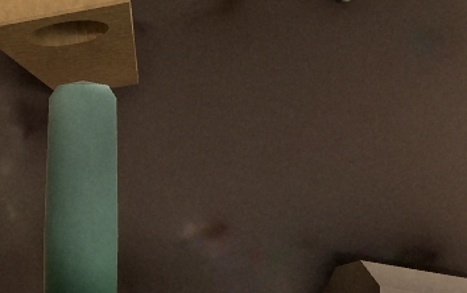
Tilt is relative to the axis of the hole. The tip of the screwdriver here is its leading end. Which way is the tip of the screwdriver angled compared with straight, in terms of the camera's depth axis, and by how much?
Toward the camera, 6°
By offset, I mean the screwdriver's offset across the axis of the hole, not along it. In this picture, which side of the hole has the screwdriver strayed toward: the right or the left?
It has strayed toward the right.
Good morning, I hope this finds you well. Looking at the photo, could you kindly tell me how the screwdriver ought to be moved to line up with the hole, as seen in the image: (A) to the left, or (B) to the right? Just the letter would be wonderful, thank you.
A
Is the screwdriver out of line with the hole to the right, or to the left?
right
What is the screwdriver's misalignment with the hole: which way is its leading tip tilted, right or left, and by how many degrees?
Right, 8 degrees
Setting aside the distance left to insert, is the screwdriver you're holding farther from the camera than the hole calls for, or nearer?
Farther
